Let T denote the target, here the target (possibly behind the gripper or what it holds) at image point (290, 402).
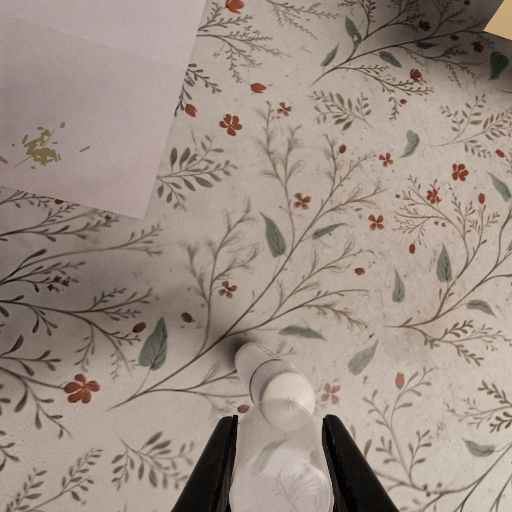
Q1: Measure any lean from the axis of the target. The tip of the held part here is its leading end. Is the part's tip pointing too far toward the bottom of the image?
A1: No
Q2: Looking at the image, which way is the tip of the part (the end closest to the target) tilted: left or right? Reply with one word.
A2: right
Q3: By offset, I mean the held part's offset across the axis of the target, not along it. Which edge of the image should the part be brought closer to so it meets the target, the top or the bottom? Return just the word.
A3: top
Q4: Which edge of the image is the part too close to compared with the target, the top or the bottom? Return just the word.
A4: bottom
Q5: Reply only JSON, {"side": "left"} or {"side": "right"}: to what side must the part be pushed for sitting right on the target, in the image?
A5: {"side": "right"}
